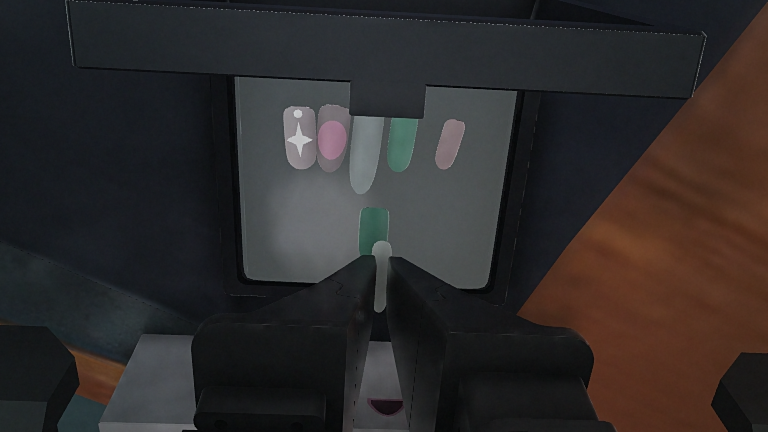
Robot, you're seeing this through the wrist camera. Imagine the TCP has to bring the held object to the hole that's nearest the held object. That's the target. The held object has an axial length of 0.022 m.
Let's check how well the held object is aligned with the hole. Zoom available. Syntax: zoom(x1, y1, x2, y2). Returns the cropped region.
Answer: zoom(220, 192, 460, 432)
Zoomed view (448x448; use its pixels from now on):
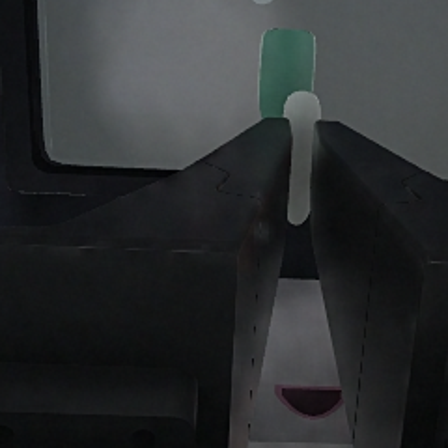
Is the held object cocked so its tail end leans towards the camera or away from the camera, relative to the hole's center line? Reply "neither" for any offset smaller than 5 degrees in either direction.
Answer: Away
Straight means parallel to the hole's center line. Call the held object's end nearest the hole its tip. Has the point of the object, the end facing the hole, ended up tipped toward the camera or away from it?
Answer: Toward the camera
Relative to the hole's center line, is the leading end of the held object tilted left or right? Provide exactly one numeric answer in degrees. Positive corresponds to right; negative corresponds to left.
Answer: 0.8
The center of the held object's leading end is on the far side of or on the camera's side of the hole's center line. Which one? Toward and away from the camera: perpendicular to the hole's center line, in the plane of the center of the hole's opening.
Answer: Far side
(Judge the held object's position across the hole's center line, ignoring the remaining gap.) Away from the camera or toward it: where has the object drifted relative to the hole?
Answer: Away from it
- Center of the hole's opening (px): [312, 402]
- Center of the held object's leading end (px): [296, 223]
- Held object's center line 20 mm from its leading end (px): [302, 103]
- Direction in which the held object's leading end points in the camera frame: [-0.05, 0.98, 0.20]
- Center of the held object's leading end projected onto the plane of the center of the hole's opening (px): [285, 380]
